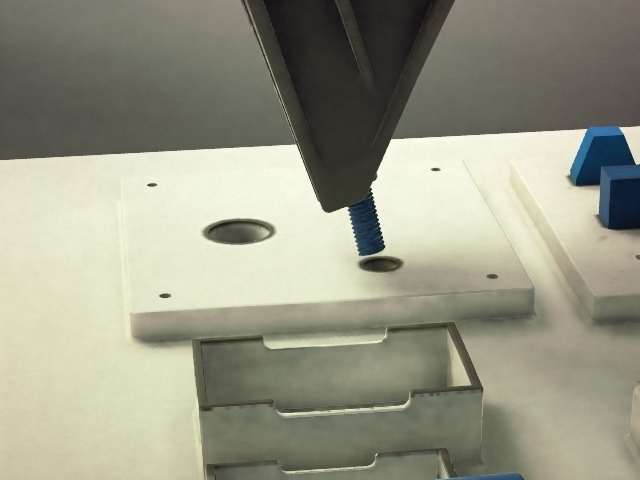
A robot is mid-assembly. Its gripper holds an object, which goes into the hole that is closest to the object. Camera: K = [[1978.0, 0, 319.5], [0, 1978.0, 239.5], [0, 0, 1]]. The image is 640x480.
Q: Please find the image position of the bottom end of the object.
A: [372, 251]
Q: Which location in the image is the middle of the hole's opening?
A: [380, 264]
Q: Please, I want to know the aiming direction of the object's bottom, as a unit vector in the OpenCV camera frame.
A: [0.22, 0.95, 0.20]
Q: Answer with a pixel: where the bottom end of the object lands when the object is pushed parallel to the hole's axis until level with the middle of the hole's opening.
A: [372, 265]
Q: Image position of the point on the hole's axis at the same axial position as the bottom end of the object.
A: [380, 250]
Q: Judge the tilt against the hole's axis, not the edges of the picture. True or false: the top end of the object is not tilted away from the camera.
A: False
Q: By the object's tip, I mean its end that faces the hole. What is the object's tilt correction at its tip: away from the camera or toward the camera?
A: The tip needs 9° away from the camera.
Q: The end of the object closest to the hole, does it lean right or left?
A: It leans right.
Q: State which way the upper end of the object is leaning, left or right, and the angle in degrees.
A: Left, 12 degrees
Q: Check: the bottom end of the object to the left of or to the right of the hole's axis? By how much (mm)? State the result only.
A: left, 2.3 mm
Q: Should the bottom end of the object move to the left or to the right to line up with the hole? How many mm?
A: right, 2.3 mm
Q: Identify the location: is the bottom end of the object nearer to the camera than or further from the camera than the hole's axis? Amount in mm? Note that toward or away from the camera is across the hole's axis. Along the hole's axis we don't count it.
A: nearer, 0.8 mm
